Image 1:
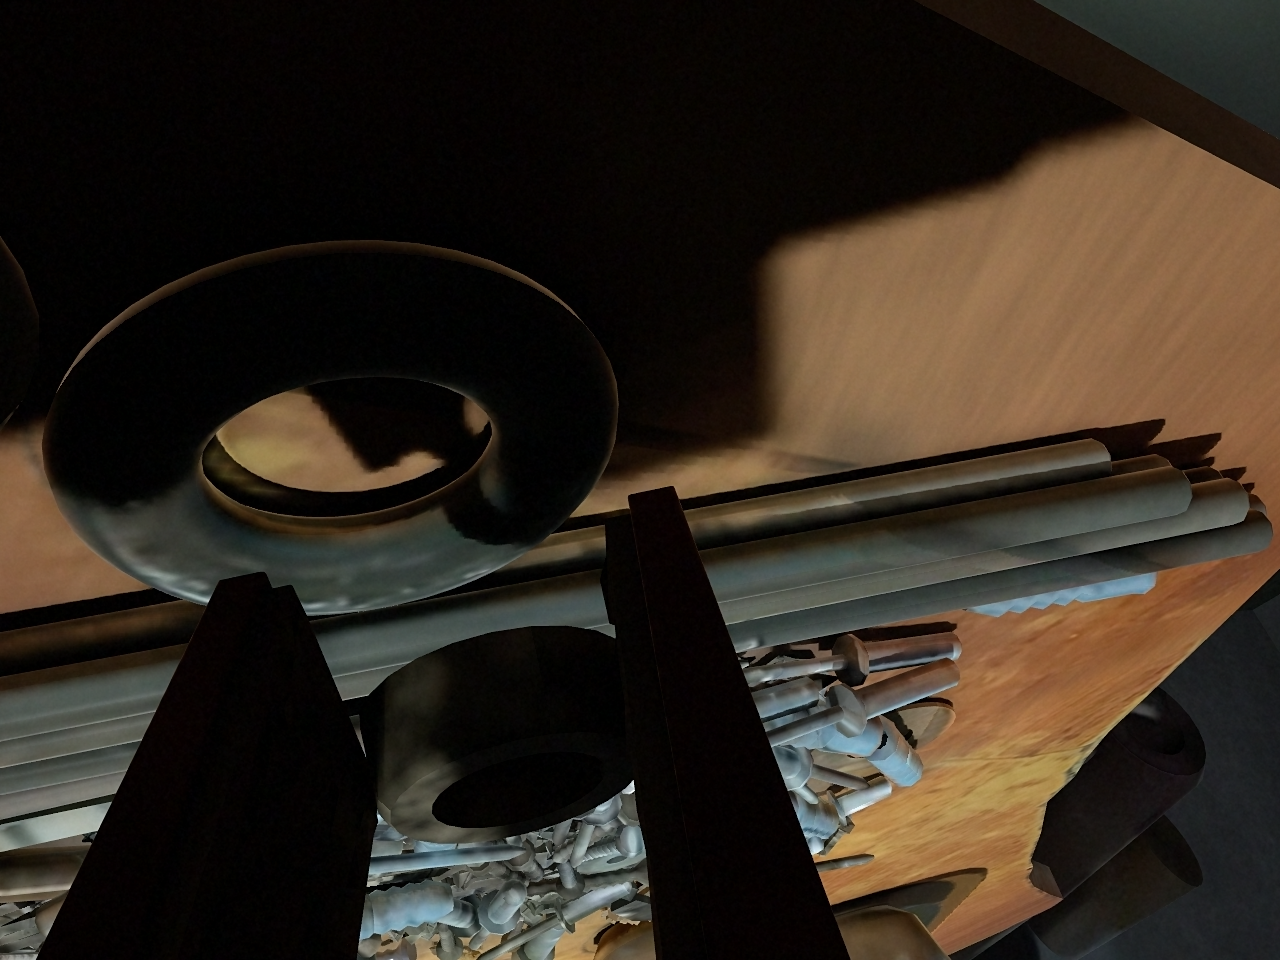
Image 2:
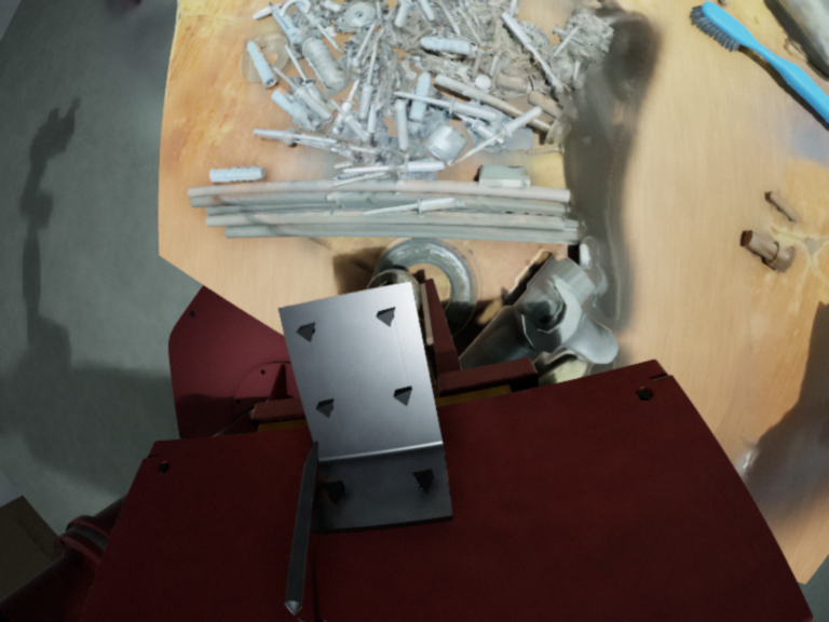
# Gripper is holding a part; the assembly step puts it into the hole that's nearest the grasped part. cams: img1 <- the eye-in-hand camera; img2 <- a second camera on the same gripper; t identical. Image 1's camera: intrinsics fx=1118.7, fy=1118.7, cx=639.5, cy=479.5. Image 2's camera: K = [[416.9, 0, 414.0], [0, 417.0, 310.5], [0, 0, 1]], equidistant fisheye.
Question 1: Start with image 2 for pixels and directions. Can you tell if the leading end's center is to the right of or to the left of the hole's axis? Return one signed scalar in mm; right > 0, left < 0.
-9
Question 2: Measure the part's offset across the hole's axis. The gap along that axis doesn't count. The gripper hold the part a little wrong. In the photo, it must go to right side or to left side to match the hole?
Right side
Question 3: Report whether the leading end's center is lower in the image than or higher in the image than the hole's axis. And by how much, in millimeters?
0 mm
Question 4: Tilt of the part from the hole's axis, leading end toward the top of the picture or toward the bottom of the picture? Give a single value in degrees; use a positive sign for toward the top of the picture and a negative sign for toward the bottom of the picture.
2
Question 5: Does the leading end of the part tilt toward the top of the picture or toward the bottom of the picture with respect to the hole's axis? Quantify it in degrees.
Up, 2°
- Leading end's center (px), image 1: (499, 697)
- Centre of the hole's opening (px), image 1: (358, 496)
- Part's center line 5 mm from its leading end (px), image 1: (511, 753)
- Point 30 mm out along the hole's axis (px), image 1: (406, 807)
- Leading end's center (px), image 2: (394, 296)
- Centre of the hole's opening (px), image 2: (422, 292)
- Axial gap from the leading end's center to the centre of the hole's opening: 23 mm
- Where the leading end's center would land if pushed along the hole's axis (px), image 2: (403, 292)
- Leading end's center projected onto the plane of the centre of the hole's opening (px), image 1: (453, 477)
